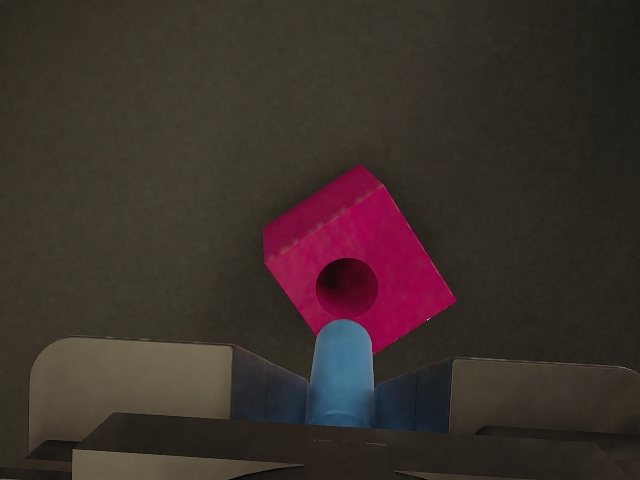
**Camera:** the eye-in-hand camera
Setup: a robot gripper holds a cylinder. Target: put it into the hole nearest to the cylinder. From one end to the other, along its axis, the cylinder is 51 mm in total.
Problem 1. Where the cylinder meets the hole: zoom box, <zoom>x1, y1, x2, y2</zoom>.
<zoom>190, 190, 450, 450</zoom>
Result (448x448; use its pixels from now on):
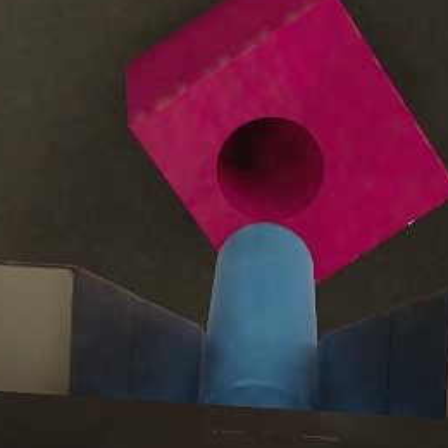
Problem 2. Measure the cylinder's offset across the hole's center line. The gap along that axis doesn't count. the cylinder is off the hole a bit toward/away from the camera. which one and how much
away, 5.3 mm
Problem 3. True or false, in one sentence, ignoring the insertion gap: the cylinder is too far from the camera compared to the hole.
True, it is too far from the camera.
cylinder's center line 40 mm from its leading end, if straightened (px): (302, 385)
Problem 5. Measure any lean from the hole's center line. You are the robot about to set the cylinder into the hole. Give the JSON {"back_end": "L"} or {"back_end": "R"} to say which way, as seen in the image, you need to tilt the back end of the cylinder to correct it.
{"back_end": "R"}
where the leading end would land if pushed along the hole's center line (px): (246, 206)
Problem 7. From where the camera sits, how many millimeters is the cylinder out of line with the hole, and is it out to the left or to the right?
6.7 mm, to the left
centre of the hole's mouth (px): (270, 169)
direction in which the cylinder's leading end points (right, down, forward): [0.05, -0.28, 0.96]
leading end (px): (265, 266)
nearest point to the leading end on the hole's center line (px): (293, 224)
